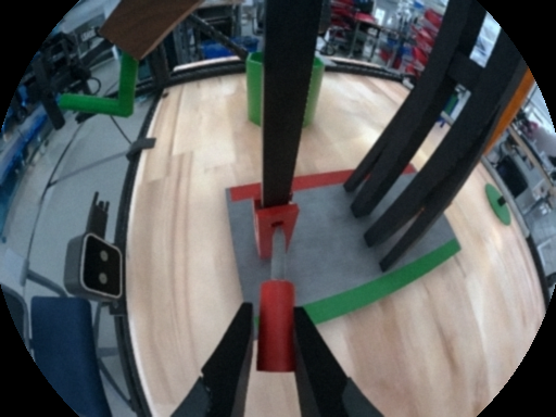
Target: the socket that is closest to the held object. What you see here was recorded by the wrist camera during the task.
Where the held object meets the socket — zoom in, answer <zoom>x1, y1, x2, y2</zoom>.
<zoom>230, 180, 340, 290</zoom>
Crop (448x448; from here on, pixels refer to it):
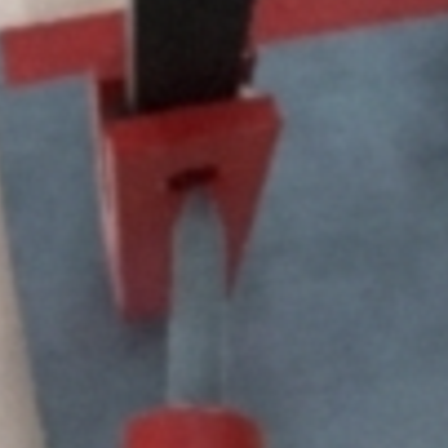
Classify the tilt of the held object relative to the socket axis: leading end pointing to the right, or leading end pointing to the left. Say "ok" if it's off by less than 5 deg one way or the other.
right
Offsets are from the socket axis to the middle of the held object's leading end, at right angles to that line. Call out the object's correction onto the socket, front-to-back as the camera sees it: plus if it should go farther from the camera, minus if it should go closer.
+5 mm
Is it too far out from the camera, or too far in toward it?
Too far in toward the camera, 5 mm.
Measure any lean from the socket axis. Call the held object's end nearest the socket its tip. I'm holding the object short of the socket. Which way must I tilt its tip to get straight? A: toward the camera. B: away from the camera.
A
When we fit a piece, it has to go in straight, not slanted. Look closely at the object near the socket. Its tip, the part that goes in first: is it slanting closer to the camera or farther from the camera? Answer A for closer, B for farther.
B
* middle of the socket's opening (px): (194, 183)
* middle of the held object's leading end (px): (200, 191)
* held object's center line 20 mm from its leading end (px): (197, 327)
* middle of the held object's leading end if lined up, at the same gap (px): (201, 209)
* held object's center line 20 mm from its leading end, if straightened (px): (242, 338)
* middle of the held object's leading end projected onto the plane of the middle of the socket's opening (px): (192, 165)
